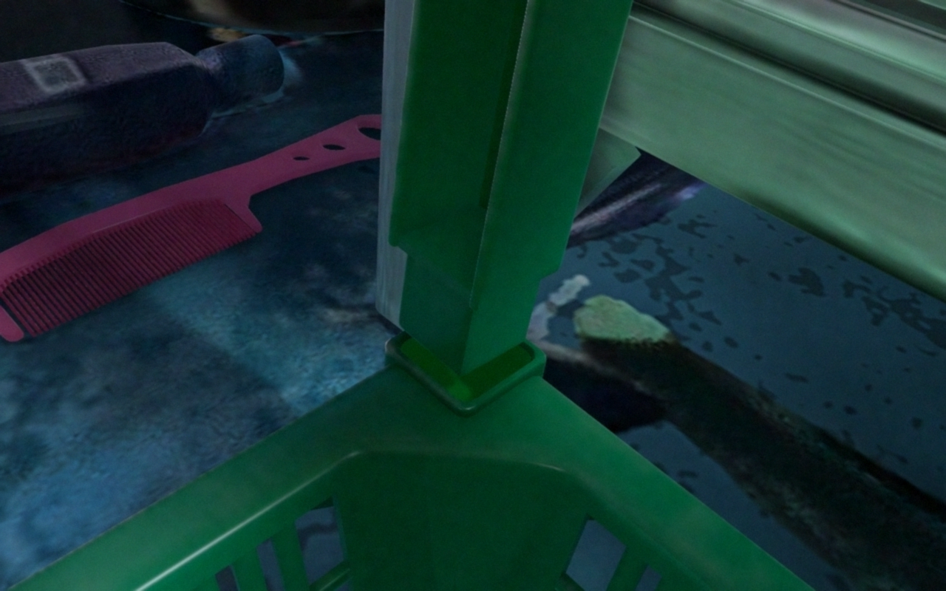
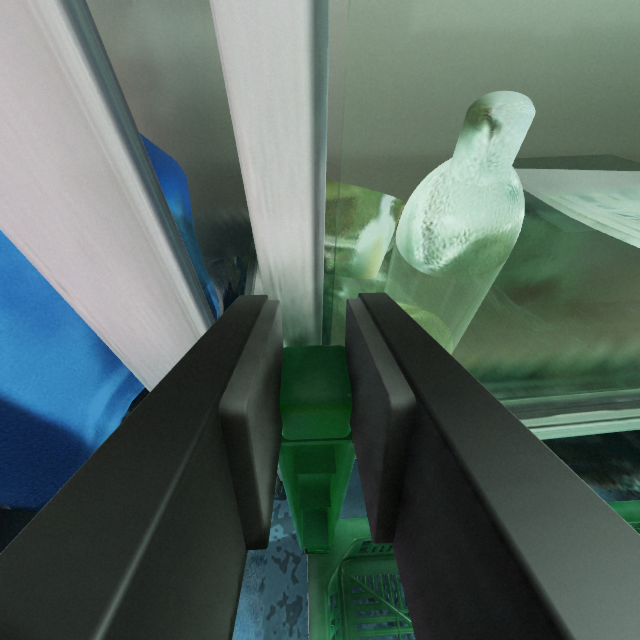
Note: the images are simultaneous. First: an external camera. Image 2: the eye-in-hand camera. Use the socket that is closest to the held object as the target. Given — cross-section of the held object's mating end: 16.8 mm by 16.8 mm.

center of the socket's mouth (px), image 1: (466, 348)
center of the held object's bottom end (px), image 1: (461, 334)
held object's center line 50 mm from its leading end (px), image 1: (512, 66)
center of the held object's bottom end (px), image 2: (315, 533)
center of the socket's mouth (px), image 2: (318, 534)
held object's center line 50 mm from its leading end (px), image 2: (315, 517)
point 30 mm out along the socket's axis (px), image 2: (318, 529)
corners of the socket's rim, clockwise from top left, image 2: (305, 520), (329, 518), (331, 549), (306, 551)
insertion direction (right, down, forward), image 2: [-0.01, 0.70, 0.72]
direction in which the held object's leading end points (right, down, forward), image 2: [-0.01, 0.74, 0.67]
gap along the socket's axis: 1.5 mm
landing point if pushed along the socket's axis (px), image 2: (315, 533)
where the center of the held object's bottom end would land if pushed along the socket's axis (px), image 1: (460, 340)

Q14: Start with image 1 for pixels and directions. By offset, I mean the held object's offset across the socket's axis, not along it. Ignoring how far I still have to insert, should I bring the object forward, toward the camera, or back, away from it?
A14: I should bring it forward.

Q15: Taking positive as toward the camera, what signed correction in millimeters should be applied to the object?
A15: +1.9 mm

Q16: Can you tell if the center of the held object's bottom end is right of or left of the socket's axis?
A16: left

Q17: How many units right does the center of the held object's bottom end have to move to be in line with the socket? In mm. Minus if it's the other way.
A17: 1.3

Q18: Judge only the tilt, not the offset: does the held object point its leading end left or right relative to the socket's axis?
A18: left

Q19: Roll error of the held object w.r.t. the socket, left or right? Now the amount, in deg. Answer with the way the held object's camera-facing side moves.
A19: left, 0.8°

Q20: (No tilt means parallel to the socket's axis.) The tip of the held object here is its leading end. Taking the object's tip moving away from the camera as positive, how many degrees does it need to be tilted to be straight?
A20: 2.4°

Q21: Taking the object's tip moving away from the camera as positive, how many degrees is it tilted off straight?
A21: -2.4°
